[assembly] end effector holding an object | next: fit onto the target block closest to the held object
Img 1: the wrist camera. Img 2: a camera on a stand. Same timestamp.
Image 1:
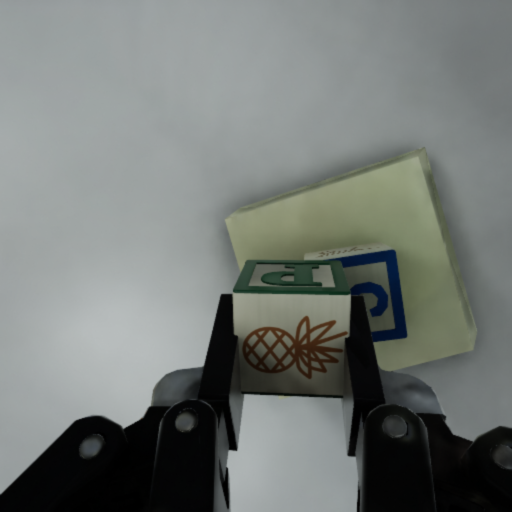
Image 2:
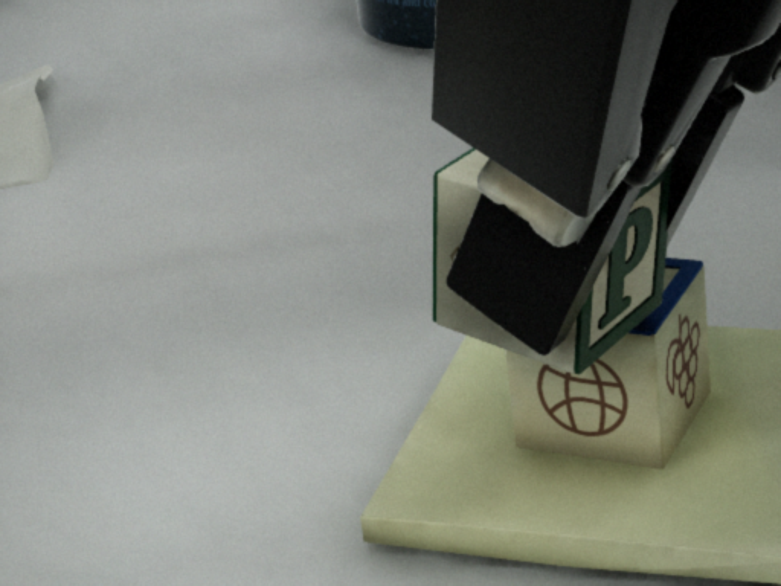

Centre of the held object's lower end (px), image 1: [292, 304]
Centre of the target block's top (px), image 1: [355, 300]
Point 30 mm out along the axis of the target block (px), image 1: [369, 325]
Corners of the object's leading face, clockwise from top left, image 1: [246, 259], [341, 260], [338, 347], [248, 344]
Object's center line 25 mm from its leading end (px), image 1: [291, 337]
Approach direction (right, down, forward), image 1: [0.11, -0.11, 0.99]
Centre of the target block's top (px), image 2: [603, 287]
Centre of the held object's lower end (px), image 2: [548, 314]
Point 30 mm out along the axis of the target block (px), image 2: [591, 136]
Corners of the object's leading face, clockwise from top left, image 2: [431, 324], [521, 257], [662, 304], [577, 377]
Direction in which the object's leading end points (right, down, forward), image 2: [0.01, 0.86, 0.50]
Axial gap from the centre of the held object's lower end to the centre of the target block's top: 4.3 mm
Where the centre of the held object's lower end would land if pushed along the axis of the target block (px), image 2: [550, 335]
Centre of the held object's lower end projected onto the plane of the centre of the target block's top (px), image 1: [293, 301]
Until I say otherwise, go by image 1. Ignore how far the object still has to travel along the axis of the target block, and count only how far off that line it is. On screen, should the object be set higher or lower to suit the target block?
higher
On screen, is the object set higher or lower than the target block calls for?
lower
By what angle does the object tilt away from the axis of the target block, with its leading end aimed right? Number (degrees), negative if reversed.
-1
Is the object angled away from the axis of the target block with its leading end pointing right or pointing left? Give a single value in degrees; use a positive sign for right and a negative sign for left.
-1
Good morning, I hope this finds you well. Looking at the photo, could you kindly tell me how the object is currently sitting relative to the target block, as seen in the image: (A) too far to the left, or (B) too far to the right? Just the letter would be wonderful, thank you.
A
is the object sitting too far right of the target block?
no
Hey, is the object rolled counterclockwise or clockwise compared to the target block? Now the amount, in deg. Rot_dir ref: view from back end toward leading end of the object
Clockwise, 10°
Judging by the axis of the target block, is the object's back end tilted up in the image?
No
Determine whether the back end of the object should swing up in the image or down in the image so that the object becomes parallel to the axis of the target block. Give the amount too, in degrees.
Up, 8°
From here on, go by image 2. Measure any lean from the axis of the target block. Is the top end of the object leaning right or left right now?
Right
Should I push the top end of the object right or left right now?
Left
